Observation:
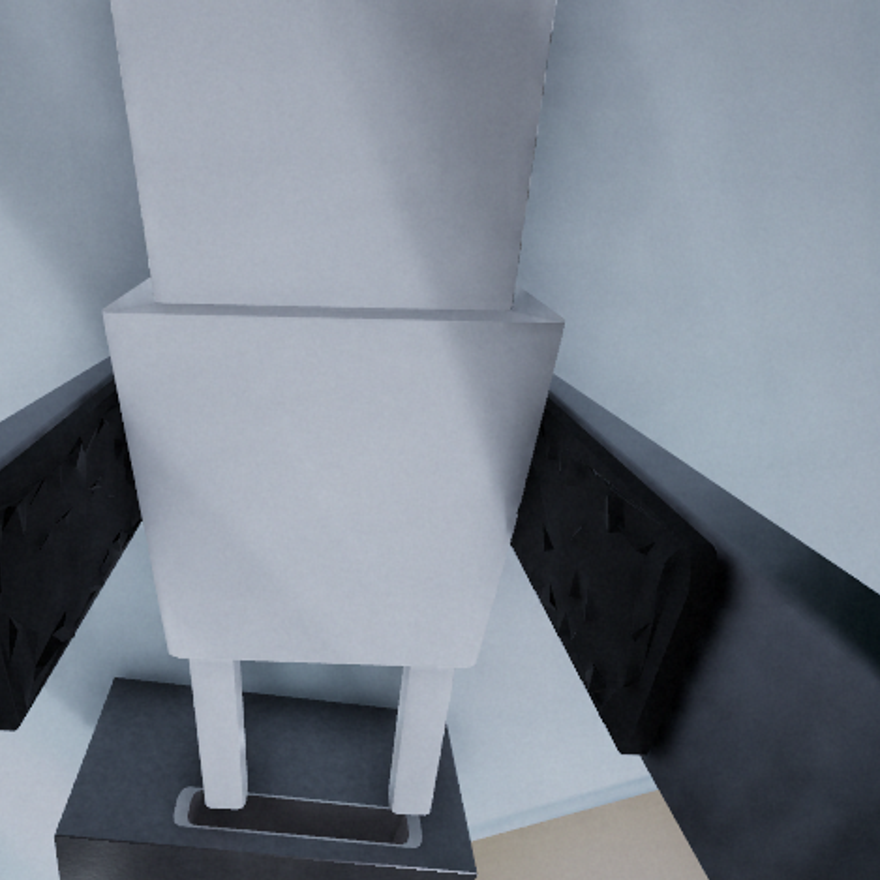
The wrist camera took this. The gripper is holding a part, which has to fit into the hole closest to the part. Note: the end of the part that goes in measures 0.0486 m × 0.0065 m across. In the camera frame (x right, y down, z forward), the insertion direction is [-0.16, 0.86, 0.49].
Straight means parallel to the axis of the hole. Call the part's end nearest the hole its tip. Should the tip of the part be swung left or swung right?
It should be swung left.
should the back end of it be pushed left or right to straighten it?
right
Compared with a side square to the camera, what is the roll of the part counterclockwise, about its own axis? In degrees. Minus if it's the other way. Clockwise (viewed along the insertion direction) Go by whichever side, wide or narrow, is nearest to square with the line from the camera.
-1
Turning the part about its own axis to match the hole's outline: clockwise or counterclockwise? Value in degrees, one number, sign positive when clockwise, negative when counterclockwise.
-1
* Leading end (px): (317, 798)
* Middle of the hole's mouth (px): (300, 817)
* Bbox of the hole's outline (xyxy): [185, 789, 410, 845]
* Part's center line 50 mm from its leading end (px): (319, 628)
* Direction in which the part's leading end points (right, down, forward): [-0.01, 0.88, 0.47]
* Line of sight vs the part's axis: 31 degrees
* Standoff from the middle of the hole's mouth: 9 mm
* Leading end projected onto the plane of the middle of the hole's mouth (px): (311, 819)
